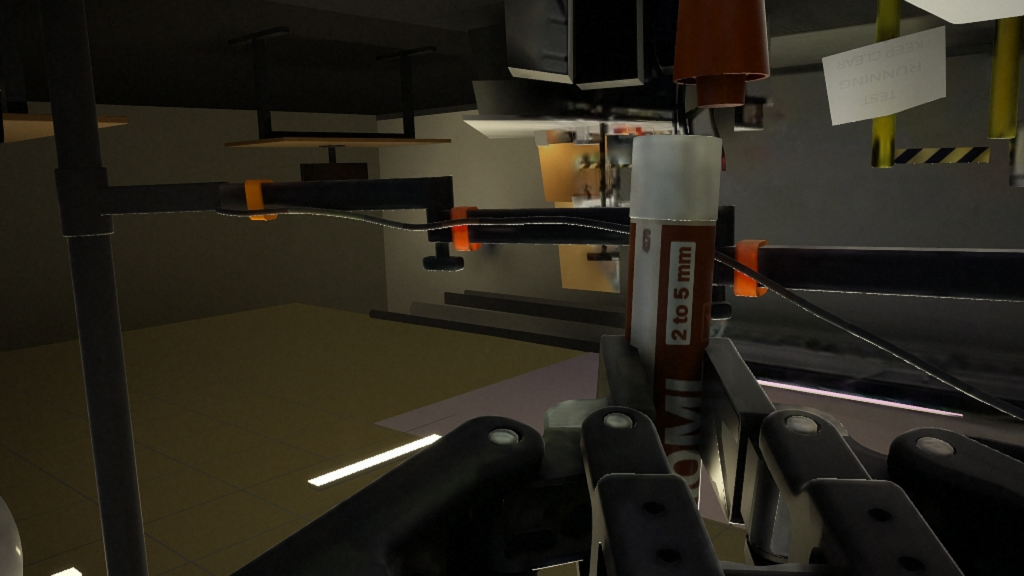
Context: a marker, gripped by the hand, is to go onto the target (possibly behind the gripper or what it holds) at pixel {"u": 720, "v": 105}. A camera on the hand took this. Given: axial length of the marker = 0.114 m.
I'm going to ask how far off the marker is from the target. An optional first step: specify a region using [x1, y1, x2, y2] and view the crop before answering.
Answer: [550, 40, 810, 300]
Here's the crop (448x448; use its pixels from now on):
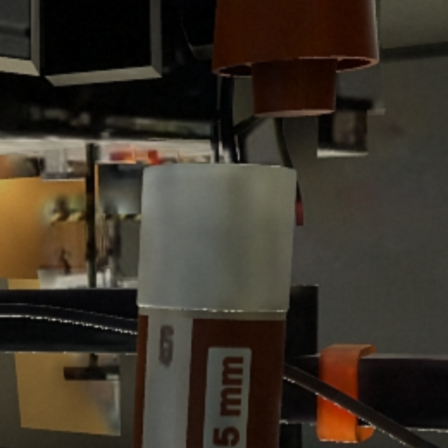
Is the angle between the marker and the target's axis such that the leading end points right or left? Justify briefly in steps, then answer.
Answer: Leading end at (219, 168)
30 mm back along its center line: (205, 420)
If it were straight, that would be at (220, 419)
The difference has a component of 14.5 px left
At about 8.41 px/mm, that's 14.5 / 8.41 = 1.7 mm
Its tail end leans asin(1.7 / 30) = 3° that way, so its leading end points right
=> right
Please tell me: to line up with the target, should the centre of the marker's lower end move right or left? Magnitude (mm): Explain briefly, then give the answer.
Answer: Leading end at (219, 168), target at (293, 113)
Gap along the axis ≈ 5.9 mm
Pushed straight on, it lands at (219, 117)
Its miss has a component of 74.7 px left
Scale that way ≈ 8.8 px/mm
Offset = 74.7 / 8.8 = 8.5 mm
=> right, 8.5 mm
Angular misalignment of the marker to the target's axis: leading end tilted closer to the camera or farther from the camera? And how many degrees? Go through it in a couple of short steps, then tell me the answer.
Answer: If it were straight, the marker would be seen about 88° from end-on
It's seen about 86° from end-on
Its tail end leans 88 - 86 = 2° closer to the camera, so its leading end points farther from the camera
=> farther, 2°
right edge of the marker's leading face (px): (297, 169)
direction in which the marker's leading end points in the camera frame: [0.03, -0.99, -0.12]
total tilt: 4°
